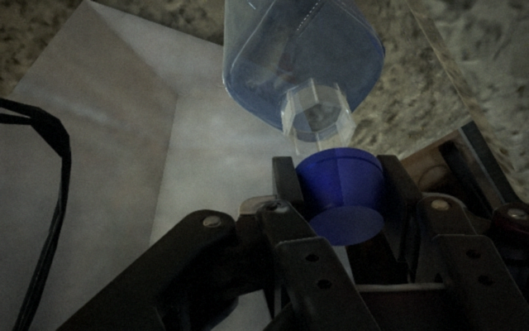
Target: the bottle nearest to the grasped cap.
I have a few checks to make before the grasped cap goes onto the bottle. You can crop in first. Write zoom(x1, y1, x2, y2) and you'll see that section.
zoom(230, 110, 410, 290)
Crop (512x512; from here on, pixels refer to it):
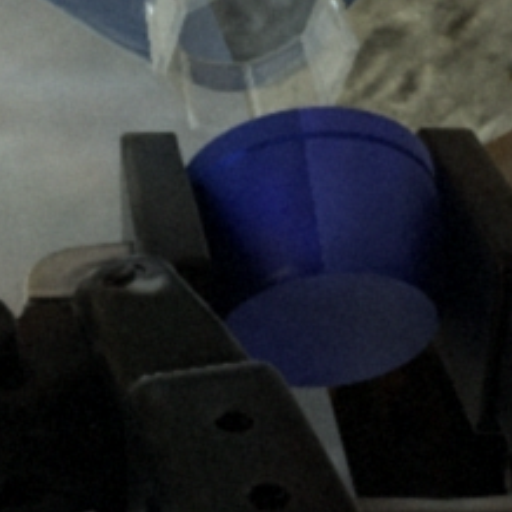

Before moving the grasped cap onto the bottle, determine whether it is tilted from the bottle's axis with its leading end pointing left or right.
right

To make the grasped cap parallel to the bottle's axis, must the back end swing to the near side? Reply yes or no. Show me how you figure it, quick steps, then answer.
Leading end at (302, 183)
20 mm back along its center line: (325, 322)
If it were straight, that would be at (331, 294)
The difference has a component of 29.4 px to the far side
At about 6.3 px/mm, that's 29.4 / 6.3 = 4.7 mm
Its back end leans asin(4.7 / 20) = 14° that way, so its leading end points to the near side
Answer: yes

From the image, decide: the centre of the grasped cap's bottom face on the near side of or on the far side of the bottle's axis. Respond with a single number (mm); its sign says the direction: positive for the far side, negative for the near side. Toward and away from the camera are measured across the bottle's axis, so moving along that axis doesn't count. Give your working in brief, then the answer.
Leading end at (302, 183), bottle at (257, 61)
Gap along the axis ≈ 12.7 mm
Pushed straight on, it lands at (286, 123)
Its miss has a component of 67.7 px to the far side
Scale that way ≈ 6.29 px/mm
Offset = 67.7 / 6.29 = 10.8 mm
Answer: 10.8
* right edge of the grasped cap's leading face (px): (431, 159)
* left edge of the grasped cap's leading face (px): (178, 207)
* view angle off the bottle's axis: 34°
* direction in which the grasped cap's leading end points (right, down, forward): [-0.03, -0.78, 0.62]
